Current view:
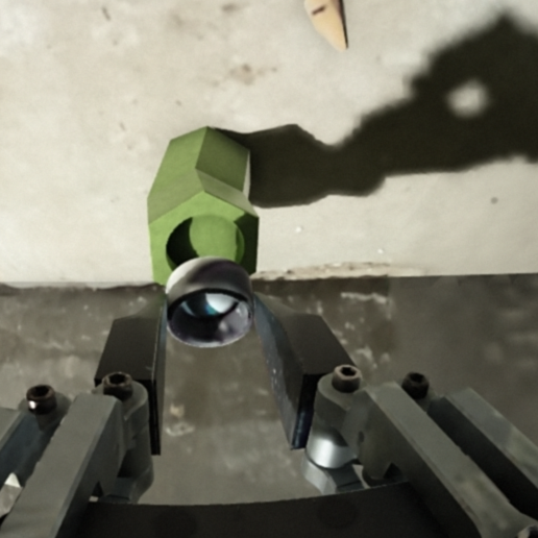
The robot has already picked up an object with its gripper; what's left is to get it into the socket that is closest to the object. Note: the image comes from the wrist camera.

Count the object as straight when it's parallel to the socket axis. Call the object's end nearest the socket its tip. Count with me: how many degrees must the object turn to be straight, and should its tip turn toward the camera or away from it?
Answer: 10 degrees, away from the camera.
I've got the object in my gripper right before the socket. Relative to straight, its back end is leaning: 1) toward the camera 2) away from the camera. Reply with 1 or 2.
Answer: 2
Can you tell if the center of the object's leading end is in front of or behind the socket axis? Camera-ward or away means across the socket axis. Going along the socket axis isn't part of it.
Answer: behind
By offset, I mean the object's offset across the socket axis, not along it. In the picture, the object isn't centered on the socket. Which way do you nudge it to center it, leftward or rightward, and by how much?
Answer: Rightward, 2.5 mm
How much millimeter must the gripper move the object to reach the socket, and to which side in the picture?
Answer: 2.5 mm to the right
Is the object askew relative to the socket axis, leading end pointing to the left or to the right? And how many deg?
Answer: right, 8 degrees
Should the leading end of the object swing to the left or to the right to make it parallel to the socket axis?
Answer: left
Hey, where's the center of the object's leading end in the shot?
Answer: (208, 286)
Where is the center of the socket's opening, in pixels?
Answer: (205, 250)
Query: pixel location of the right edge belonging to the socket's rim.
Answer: (243, 239)
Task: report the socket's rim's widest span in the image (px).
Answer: 80 px
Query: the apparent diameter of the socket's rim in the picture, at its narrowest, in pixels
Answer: 69 px
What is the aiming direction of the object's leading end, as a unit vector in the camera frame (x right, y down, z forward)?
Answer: [-0.01, -0.67, 0.74]
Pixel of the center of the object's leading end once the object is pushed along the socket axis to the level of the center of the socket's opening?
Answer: (202, 262)
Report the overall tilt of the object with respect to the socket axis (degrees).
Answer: 13 degrees
